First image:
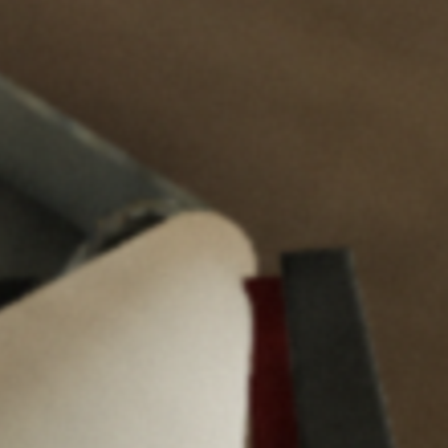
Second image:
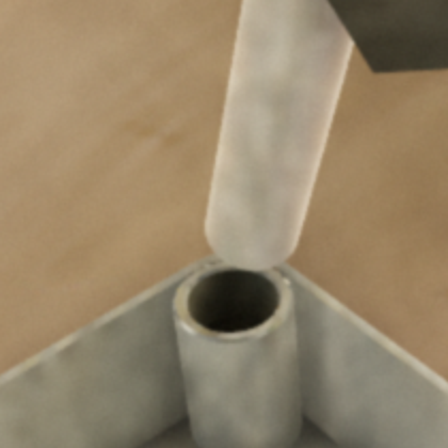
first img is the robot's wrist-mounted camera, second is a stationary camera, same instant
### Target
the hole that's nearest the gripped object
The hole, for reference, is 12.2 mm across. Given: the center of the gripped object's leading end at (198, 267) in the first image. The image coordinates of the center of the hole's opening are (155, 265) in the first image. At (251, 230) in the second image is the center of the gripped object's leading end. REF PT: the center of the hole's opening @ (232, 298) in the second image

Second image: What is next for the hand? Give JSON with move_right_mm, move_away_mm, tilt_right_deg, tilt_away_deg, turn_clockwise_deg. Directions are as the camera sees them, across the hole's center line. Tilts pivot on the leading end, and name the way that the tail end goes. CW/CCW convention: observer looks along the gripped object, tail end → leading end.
{"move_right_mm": -3.4, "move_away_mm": -1.3, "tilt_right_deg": -9, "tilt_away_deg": 21, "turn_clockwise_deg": 0}
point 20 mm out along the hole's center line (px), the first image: (195, 220)
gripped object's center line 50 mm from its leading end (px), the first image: (178, 298)
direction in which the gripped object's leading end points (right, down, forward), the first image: [0.17, 0.02, 0.98]
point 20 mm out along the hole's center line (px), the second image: (219, 181)
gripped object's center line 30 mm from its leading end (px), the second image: (281, 98)
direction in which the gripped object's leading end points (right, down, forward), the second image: [-0.05, 0.49, 0.87]
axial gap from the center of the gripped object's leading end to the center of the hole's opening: 10.4 mm
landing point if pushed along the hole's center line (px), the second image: (257, 289)
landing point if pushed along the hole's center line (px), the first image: (177, 288)
